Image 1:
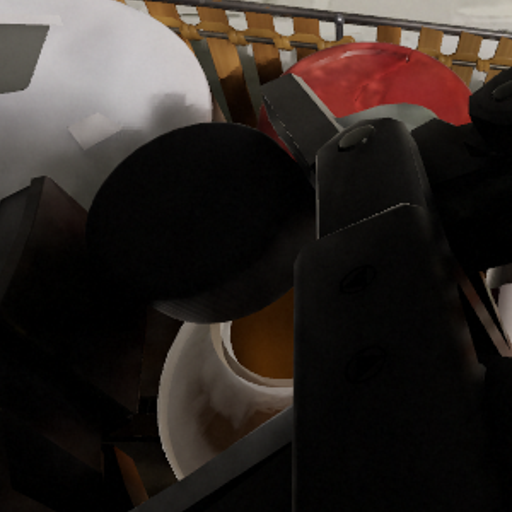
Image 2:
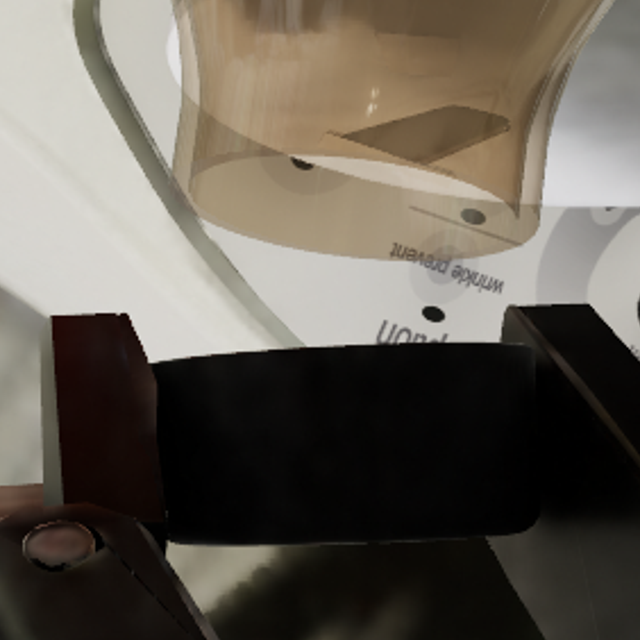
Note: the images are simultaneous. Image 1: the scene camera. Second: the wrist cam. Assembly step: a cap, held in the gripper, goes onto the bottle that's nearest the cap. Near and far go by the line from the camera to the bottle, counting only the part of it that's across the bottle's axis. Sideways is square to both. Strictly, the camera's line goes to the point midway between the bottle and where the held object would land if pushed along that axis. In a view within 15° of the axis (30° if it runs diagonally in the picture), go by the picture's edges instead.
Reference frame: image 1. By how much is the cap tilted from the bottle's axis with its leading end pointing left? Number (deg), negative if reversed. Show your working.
Leading end at [235, 235]
10 mm back along its center line: [202, 209]
If it were straight, that would be at [221, 209]
The difference has a component of 16.7 px left
At about 7.68 px/mm, that's 16.7 / 7.68 = 2.2 mm
Its rear end leans asin(2.2 / 10) = 13° that way, so its leading end points right
Answer: -13

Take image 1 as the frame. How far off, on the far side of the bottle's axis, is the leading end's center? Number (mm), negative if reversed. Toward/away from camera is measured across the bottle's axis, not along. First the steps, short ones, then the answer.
Image 1: leading end at [235, 235], bottle at [295, 309]
Image 2: leading end at [334, 356], bottle at [351, 210]
Let g be the gap along the axis, d the offset away from image 1's camera, and s the offset to the right in image 1
s ≈ -3.0 mm
In image 1 it looks 15.4 mm out along the axis: 0.34 g + 0.94 d + 0.03 s = 15.4
In image 2 it looks 11.3 mm out along the axis: 0.96 g + 0.28 d - 0.05 s = 11.3
Solving: g = 7.6 mm, d = 13.7 mm
Answer: +13.7

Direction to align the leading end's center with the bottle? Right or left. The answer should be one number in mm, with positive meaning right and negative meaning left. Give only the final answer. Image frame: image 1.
+3.0
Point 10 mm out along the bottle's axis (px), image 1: [286, 290]
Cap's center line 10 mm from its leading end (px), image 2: [339, 485]
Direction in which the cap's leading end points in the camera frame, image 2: [-0.04, -1.00, 0.03]
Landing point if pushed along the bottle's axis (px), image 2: [348, 262]
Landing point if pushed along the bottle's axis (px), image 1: [245, 253]

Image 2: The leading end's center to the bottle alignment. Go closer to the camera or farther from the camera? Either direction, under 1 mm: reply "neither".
Closer

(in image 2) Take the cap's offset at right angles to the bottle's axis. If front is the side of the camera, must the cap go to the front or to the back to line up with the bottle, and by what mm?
To the front, 14.1 mm.
